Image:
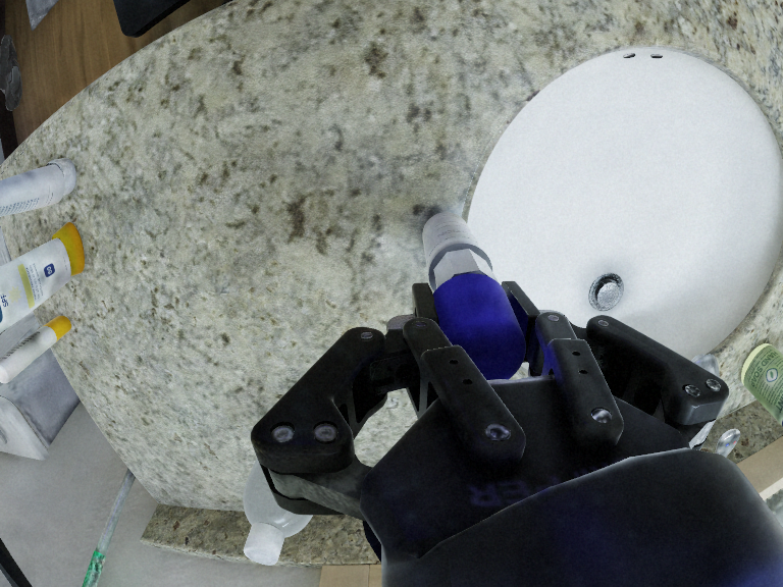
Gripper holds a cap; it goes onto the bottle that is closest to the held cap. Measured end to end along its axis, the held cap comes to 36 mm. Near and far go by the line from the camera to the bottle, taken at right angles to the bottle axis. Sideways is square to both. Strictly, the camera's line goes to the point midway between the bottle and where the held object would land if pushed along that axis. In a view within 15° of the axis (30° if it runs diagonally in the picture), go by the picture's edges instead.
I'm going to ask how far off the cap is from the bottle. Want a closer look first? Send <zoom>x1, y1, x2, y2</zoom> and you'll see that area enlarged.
<zoom>370, 240, 550, 420</zoom>
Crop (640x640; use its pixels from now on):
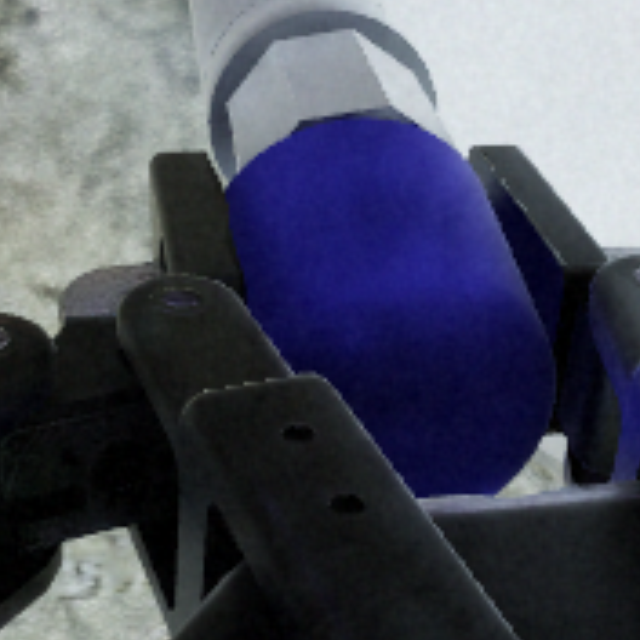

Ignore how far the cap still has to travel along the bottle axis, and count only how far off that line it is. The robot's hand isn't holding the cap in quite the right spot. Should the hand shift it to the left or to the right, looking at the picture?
It should shift it to the right.

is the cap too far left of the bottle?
yes

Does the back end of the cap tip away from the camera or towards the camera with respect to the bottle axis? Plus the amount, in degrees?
9.5° away
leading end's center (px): [348, 244]
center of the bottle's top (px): [358, 215]
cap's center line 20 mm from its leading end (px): [379, 348]
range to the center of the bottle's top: 17.3 cm
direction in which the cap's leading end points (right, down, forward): [-0.01, -0.55, 0.84]
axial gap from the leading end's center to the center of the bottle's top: 7.9 mm
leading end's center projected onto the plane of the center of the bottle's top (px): [339, 217]
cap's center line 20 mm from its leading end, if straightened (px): [376, 324]
